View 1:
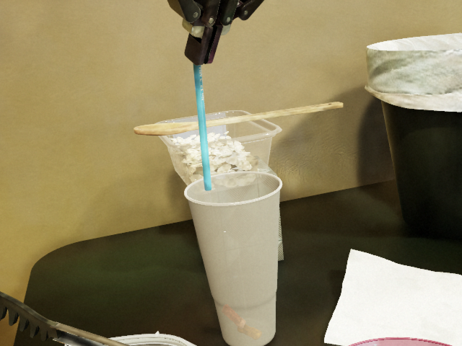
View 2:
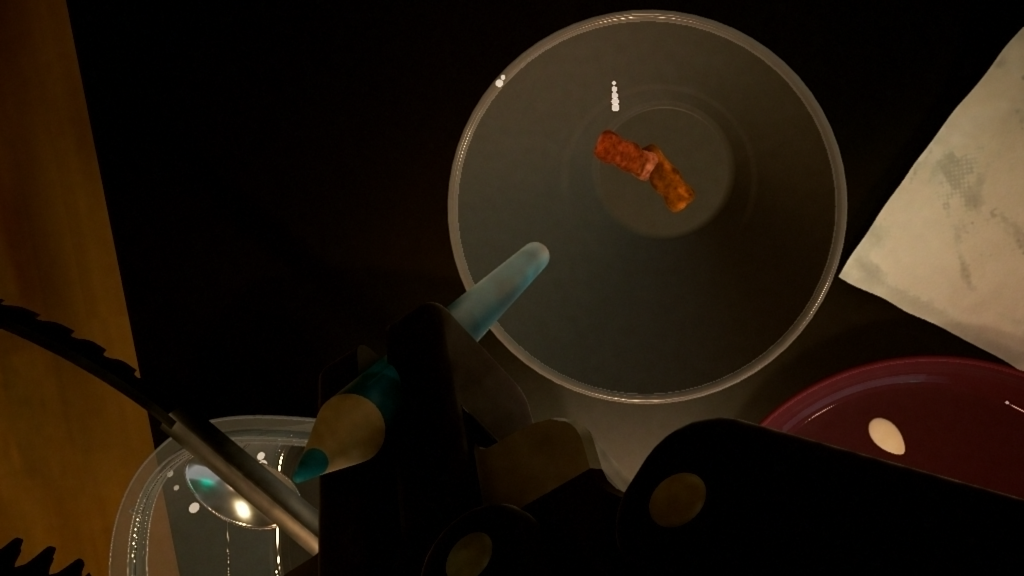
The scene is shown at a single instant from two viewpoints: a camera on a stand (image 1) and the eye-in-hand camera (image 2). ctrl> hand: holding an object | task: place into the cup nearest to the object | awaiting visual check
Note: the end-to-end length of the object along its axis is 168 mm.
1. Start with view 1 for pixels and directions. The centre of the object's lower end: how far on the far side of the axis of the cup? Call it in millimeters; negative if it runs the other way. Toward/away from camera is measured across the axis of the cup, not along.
-12.9
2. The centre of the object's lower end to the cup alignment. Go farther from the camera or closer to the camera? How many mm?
farther, 12.9 mm
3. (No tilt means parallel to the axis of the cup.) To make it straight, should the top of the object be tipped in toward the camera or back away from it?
It should be tipped 2 degrees in toward the camera.
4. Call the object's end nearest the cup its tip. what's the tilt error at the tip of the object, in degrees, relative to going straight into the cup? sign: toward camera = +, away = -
+2°
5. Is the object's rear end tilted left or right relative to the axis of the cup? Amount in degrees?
right, 2°
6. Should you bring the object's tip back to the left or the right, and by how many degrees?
The right, 2°
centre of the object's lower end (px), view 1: (208, 190)
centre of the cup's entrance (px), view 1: (232, 185)
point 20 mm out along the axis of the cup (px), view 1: (230, 167)
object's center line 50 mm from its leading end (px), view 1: (203, 140)
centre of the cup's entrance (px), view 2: (640, 213)
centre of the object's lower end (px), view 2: (535, 255)
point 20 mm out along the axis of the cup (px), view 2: (635, 223)
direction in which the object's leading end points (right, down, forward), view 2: [0.15, -0.15, 0.98]
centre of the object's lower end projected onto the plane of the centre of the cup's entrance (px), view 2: (537, 254)
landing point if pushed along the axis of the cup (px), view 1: (208, 193)
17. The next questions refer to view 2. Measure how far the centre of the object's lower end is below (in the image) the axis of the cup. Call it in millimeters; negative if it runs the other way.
10.8
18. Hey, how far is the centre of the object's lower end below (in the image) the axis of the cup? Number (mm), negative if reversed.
10.8
